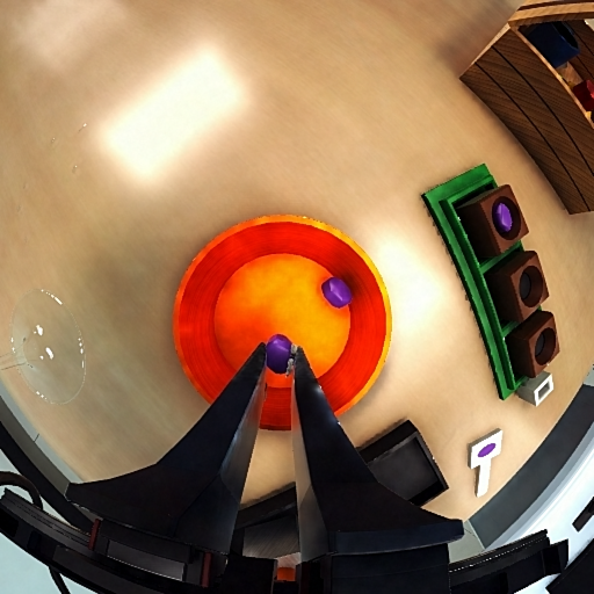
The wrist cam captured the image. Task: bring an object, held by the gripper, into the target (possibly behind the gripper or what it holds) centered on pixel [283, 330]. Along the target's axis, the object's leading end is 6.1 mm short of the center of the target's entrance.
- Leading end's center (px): [280, 349]
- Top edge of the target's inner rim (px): [283, 221]
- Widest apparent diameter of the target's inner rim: 206 px
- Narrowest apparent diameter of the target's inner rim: 201 px
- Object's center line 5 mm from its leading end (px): [279, 354]
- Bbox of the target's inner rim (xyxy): [179, 222, 385, 425]
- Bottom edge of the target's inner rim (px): [284, 425]
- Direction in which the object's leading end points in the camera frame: [0.02, -0.22, 0.98]
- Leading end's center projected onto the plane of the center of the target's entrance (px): [280, 345]
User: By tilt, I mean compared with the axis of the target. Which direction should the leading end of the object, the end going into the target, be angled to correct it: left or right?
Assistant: left
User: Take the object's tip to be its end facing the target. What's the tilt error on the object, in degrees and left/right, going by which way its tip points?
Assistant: 5° right
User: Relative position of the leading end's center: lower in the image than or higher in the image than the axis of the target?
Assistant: Lower
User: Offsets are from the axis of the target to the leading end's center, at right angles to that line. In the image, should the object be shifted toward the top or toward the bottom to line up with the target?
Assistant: Toward the top
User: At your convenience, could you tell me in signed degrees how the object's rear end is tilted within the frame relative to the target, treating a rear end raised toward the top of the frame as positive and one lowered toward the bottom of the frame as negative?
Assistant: -8°
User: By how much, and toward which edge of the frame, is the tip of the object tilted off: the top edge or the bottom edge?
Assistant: 8° toward the top edge
